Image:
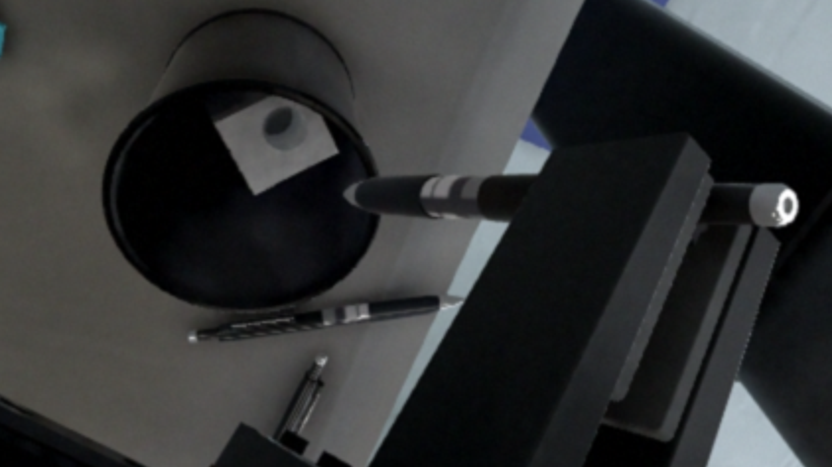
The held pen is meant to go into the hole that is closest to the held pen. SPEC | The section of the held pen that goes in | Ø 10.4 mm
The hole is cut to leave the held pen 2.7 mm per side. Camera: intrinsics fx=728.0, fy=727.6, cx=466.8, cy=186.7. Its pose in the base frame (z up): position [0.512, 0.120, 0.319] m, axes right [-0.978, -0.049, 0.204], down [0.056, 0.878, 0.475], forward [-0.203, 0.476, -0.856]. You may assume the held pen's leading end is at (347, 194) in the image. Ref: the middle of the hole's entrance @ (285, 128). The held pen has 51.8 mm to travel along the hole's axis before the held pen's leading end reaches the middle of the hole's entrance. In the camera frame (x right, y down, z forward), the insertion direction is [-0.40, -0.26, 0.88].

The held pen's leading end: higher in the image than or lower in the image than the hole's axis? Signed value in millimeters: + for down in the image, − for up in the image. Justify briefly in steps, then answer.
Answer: Leading end at (347, 194), hole at (285, 128)
Gap along the axis ≈ 51.8 mm
Pushed straight in, it lands at (310, 156)
Its miss has a component of 29.5 px down in the image
Scale that way ≈ 2.72 px/mm
Offset = 29.5 / 2.72 = 10.8 mm
Final answer: 10.8
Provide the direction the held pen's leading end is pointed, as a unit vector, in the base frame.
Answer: [0.38, 0.42, -0.82]
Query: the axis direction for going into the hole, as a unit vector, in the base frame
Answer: [0.20, 0.21, -0.96]
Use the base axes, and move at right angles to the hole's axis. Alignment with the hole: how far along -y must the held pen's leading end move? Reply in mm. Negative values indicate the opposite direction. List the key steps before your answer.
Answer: Move right ≈ -8.1 mm, along [-0.98, 0.04, -0.20]
Move down in the image ≈ -10.9 mm, along [0.00, 0.98, 0.21]
y: -8.1 × 0.04 + -10.9 × 0.98 = -11.0 mm
Final answer: 11.0
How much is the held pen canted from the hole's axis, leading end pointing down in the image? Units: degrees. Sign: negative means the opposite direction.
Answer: 13
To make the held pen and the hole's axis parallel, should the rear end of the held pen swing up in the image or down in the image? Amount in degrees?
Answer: Down, 13°
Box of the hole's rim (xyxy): [262, 106, 307, 150]
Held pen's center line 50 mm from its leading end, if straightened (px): (400, 249)
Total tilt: 17°
